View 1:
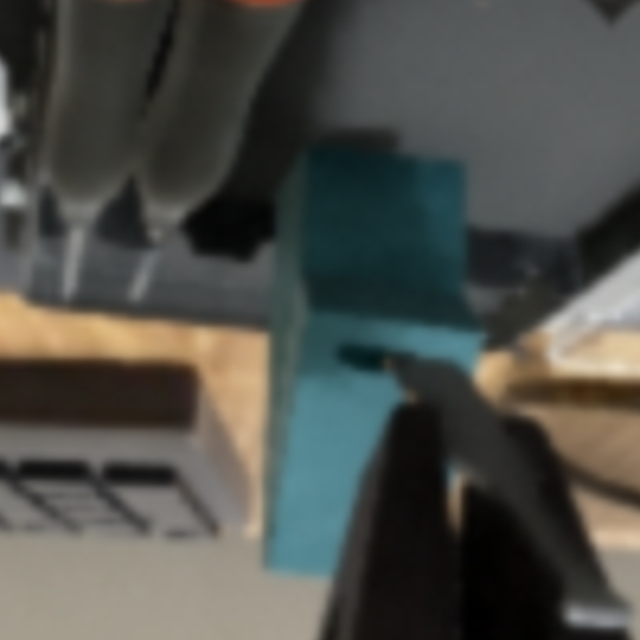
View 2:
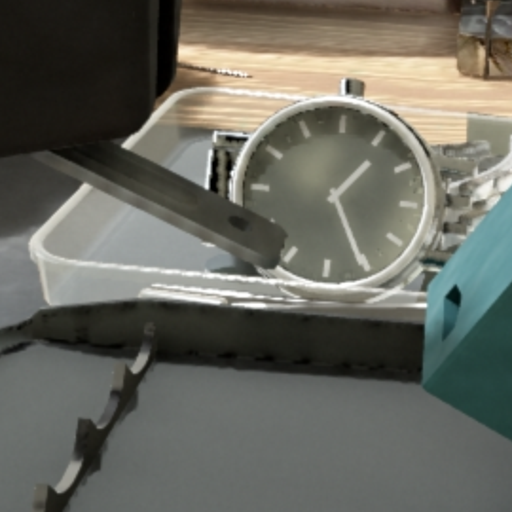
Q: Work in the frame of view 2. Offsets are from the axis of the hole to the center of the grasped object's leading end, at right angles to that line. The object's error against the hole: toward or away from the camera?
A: Away
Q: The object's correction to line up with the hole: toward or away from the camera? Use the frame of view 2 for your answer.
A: Toward
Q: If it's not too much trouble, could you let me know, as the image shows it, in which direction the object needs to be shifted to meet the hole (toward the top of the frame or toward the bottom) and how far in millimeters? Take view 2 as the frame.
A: Toward the top of the frame, 4 mm
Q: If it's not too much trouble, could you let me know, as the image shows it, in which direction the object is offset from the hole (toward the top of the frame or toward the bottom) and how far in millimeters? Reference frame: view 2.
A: Toward the bottom of the frame, 4 mm
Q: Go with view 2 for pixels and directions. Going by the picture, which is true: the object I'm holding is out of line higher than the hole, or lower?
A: lower
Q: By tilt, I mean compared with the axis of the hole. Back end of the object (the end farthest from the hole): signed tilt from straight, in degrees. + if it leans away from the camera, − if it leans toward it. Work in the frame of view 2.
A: 3°
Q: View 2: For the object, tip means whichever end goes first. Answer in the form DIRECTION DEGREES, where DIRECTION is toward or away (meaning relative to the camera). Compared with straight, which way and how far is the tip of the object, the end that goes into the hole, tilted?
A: toward 3
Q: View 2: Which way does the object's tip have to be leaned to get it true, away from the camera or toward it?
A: Away
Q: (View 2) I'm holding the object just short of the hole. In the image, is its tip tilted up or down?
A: Up
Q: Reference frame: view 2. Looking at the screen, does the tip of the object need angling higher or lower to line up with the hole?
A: Lower
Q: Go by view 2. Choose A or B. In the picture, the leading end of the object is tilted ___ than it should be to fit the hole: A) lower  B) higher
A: B
